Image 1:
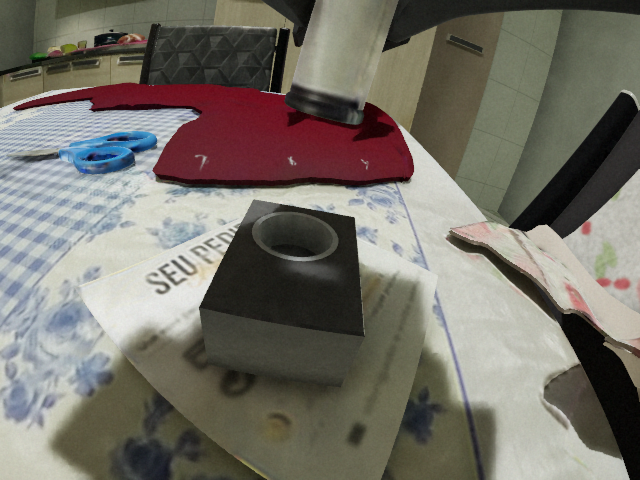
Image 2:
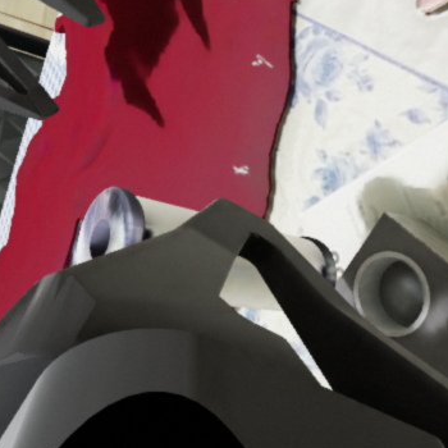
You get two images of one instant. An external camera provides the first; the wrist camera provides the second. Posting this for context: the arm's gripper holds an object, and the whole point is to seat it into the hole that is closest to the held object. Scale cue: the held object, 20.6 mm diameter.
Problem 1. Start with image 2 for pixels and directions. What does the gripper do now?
Swing the object's back end 6° toward the bottom of the picture, pivoting on its leading end. Move the object 5 mm toward the bottom of the picture and 3 mm nearer to the camera. Then guide it straight in.

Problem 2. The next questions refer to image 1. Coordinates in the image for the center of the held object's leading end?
(322, 112)

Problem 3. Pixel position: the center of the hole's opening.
(295, 233)

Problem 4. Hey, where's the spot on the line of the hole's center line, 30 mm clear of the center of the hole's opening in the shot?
(312, 132)

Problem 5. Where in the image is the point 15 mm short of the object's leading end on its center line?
(339, 57)

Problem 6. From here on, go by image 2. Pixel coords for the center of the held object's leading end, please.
(305, 276)

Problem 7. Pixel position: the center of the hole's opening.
(389, 293)

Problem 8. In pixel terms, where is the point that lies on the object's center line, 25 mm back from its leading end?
(235, 263)

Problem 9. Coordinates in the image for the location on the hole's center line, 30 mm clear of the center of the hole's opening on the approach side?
(325, 294)

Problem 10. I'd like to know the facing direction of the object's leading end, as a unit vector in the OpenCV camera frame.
[0.76, 0.22, 0.61]

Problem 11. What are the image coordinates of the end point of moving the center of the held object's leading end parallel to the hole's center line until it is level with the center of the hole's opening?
(379, 277)

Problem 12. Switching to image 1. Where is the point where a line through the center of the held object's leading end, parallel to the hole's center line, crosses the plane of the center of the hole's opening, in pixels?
(302, 225)

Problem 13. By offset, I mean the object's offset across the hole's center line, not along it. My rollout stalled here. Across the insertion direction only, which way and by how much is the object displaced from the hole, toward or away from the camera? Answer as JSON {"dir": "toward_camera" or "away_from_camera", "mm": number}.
{"dir": "away_from_camera", "mm": 5}

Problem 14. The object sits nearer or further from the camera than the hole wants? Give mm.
Further, 5 mm.
